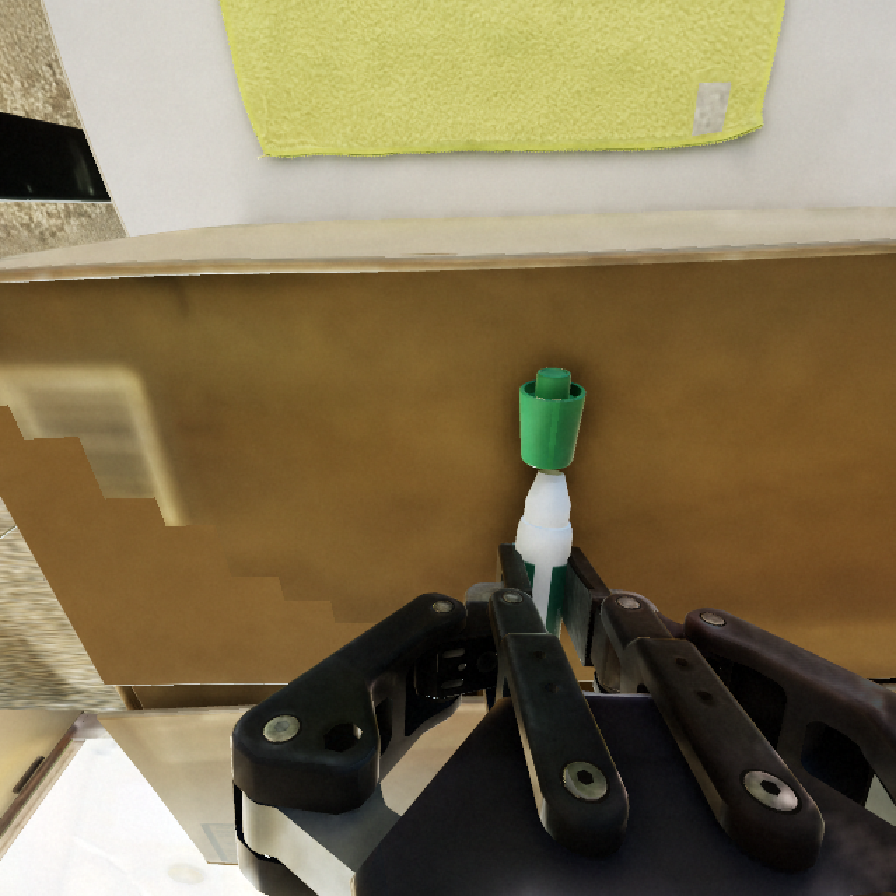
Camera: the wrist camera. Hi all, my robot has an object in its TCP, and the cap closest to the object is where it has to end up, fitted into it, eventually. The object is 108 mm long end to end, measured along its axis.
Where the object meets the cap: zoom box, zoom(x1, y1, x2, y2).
zoom(460, 400, 690, 630)
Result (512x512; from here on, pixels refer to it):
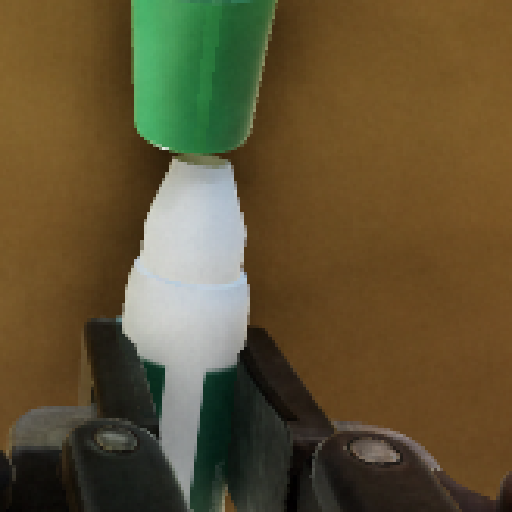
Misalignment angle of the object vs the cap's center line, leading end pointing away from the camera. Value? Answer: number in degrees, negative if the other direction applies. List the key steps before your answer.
Leading end at (202, 160)
30 mm back along its center line: (179, 355)
If it were straight, that would be at (186, 326)
The difference has a component of 37.2 px towards the camera
At about 4.18 px/mm, that's 37.2 / 4.18 = 8.9 mm
Its rear end leans asin(8.9 / 30) = 17° that way, so its leading end points away from the camera
So: +17
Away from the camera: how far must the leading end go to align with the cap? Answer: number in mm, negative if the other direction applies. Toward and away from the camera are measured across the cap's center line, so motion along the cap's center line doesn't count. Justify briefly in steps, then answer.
Leading end at (202, 160), cap at (191, 127)
Gap along the axis ≈ 5.1 mm
Pushed straight in, it lands at (205, 129)
Its miss has a component of 1.2 px towards the camera
Scale that way ≈ 3.27 px/mm
Offset = 1.2 / 3.27 = 0.4 mm
So: +0.4
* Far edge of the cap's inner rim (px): (194, 104)
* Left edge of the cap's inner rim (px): (140, 122)
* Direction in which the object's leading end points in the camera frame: [0.07, -0.98, -0.18]
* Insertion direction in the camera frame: [-0.02, -0.89, -0.45]
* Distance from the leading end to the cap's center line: 2.0 mm
